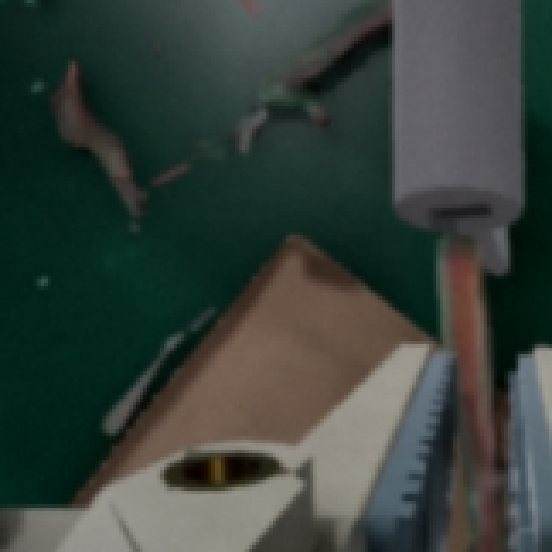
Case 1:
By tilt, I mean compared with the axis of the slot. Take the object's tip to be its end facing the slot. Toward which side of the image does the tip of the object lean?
Left
